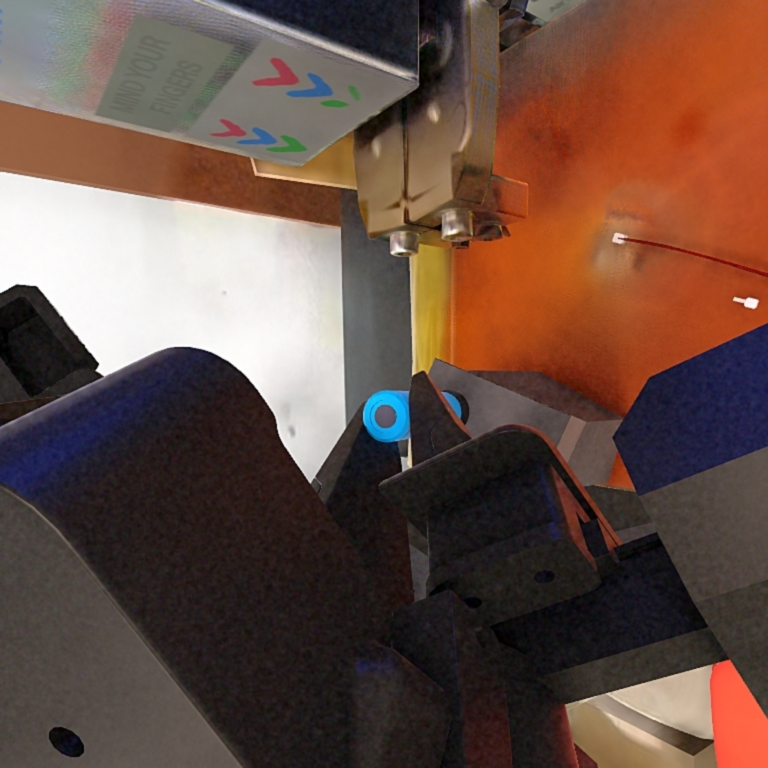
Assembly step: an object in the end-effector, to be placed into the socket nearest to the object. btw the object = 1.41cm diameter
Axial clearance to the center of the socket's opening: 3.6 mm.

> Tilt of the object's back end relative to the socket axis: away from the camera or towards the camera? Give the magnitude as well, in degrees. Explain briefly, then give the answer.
If it were straight, the object would be seen about 22° from end-on
It's seen about 18° from end-on
Its back end leans 22 - 18 = 4° towards the camera, so its leading end points away from the camera
Answer: towards, 4°
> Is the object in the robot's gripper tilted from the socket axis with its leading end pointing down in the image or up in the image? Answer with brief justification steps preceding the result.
Leading end at (442, 412)
50 mm back along its center line: (384, 416)
If it were straight, that would be at (375, 397)
The difference has a component of 16.5 px down in the image
At about 3.65 px/mm, that's 16.5 / 3.65 = 4.5 mm
Its back end leans asin(4.5 / 50) = 5° that way, so its leading end points up in the image
Answer: up
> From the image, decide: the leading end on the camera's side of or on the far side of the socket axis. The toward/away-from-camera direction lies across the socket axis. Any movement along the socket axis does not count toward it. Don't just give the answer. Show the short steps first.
Leading end at (442, 412), socket at (448, 412)
Gap along the axis ≈ 3.6 mm
Pushed straight in, it lands at (446, 412)
Its miss has a component of 1.7 px away from the camera
Scale that way ≈ 2.63 px/mm
Offset = 1.7 / 2.63 = 0.6 mm
Answer: far side
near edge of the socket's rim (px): (468, 416)
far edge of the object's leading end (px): (423, 408)
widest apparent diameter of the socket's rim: 45 px
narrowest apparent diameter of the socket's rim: 41 px
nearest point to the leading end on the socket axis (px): (444, 411)
